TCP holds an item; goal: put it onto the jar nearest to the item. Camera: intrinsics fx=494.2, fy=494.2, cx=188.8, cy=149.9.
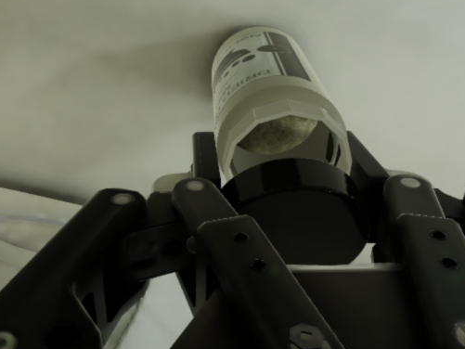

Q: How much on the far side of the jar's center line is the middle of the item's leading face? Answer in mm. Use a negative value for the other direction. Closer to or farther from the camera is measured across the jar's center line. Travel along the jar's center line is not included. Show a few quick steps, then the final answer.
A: Leading end at (284, 211), jar at (287, 169)
Gap along the axis ≈ 6.3 mm
Pushed straight on, it lands at (281, 200)
Its miss has a component of 28.1 px farther from the camera
Scale that way ≈ 2.72 px/mm
Offset = 28.1 / 2.72 = 10.3 mm
=> 10.3
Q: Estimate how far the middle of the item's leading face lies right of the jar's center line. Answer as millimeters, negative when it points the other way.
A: -4.5
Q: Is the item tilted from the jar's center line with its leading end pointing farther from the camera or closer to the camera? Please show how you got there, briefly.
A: If it were straight, the item would be seen about 37° from end-on
It's seen about 49° from end-on
Its tail end leans 49 - 37 = 12° farther from the camera, so its leading end points closer to the camera
=> closer
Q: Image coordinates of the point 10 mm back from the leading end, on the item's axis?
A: (289, 238)
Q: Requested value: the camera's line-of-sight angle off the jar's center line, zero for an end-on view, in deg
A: 32
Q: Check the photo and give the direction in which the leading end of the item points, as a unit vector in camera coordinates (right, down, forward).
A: [-0.02, -0.66, 0.75]
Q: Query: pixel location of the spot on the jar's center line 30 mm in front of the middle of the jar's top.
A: (306, 230)
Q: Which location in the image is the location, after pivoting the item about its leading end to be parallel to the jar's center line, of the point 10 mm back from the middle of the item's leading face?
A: (289, 232)
